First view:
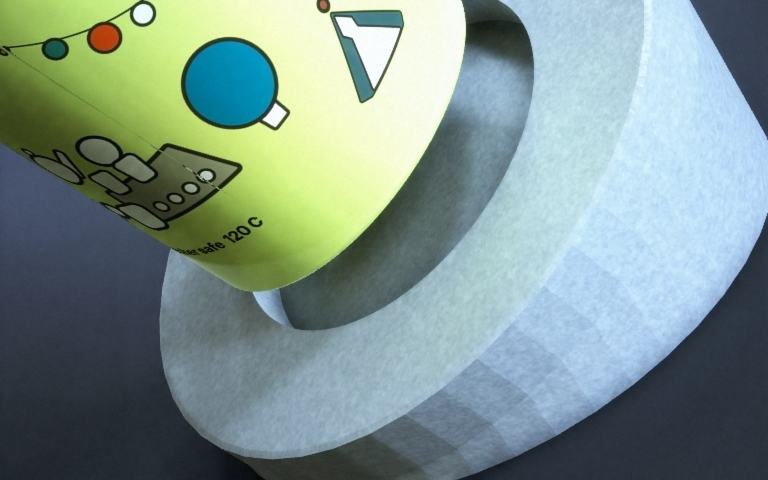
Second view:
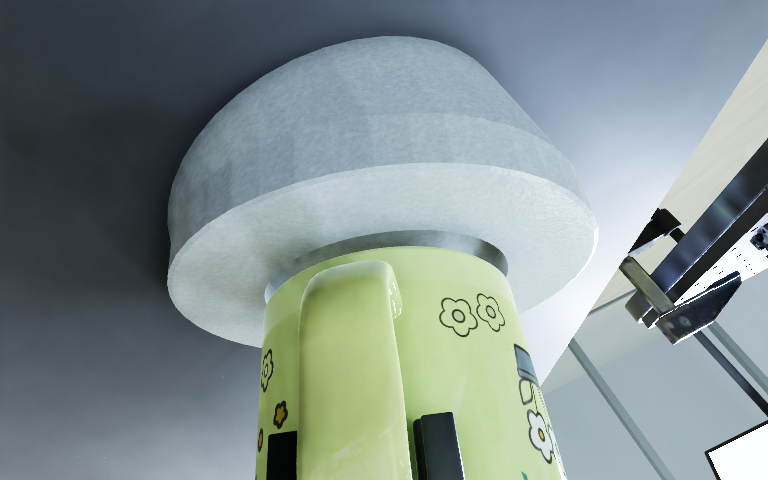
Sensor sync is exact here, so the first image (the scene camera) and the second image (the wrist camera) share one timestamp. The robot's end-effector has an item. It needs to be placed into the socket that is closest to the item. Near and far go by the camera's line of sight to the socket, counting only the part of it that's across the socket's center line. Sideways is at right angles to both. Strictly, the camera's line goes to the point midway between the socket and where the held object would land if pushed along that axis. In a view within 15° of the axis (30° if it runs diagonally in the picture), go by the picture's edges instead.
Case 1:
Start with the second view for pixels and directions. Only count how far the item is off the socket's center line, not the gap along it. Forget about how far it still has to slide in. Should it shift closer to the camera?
No
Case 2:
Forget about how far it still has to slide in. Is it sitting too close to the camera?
Yes
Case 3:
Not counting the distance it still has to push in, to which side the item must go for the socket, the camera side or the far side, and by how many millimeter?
To the far side, 5.9 mm.
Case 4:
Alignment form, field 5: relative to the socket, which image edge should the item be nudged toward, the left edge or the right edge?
Right edge
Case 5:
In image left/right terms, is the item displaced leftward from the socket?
Yes
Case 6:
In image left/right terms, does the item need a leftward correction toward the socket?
No
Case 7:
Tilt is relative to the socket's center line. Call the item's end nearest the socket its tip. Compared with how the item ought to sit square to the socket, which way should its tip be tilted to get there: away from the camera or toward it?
Toward it
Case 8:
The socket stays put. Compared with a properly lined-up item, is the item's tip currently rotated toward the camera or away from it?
The tip is rotated 5° away from the camera.
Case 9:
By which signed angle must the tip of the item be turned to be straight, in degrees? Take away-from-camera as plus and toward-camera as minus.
-5°
